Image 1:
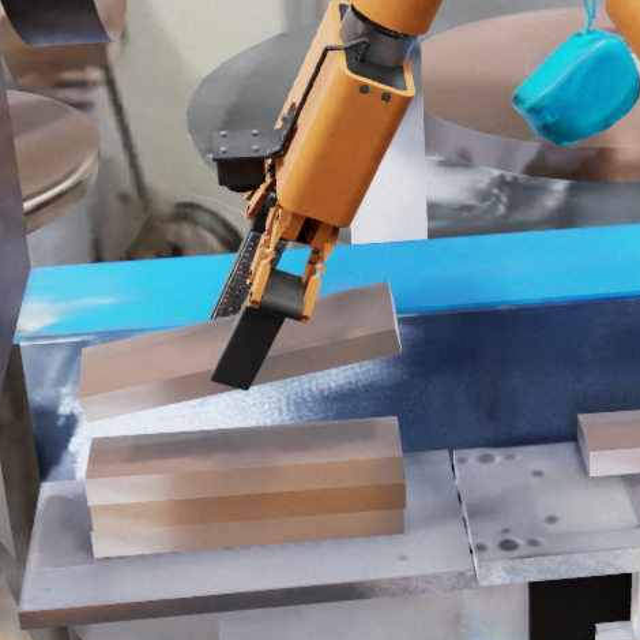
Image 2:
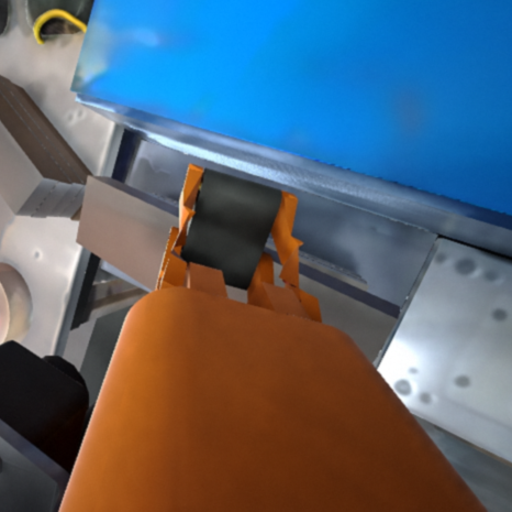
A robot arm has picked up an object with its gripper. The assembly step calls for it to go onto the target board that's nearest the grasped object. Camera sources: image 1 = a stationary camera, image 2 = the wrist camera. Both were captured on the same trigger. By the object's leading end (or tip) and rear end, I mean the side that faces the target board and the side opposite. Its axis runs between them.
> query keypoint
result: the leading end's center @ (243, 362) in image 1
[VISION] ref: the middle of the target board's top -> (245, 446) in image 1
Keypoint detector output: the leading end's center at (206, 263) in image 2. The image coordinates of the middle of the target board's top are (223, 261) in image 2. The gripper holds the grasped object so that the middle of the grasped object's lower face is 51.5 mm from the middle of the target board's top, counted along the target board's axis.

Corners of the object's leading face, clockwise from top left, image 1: (91, 372), (394, 304), (401, 353), (87, 423)
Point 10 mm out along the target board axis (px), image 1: (243, 431)
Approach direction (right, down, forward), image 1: [0.02, 0.90, 0.44]
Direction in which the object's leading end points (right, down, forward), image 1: [0.17, 0.79, 0.59]
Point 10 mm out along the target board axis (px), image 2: (219, 262)
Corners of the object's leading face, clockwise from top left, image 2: (108, 176), (400, 306), (351, 393), (96, 239)
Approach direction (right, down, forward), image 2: [0.38, -0.04, 0.92]
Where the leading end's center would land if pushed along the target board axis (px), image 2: (229, 257)
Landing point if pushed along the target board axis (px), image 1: (250, 443)
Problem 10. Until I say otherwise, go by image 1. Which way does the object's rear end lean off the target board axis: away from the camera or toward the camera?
Toward
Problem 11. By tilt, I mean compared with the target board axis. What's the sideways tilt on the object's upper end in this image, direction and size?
Left, 11°
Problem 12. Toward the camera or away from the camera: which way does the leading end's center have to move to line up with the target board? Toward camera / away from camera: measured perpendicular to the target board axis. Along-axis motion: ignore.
Toward
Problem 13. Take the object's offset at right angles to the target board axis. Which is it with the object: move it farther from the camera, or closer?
Move it closer to the camera, 4 mm.
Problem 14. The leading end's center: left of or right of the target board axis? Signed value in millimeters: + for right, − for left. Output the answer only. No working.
3
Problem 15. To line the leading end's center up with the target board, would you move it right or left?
Left
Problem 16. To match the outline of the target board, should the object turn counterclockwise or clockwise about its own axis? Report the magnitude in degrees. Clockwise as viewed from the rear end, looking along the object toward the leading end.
0°
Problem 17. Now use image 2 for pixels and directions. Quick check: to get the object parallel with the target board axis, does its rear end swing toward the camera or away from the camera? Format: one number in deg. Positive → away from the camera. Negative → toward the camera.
-14
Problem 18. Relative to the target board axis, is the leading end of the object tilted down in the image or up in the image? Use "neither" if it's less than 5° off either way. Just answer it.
neither
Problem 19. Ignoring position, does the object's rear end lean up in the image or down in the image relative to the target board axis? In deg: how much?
Down, 1°
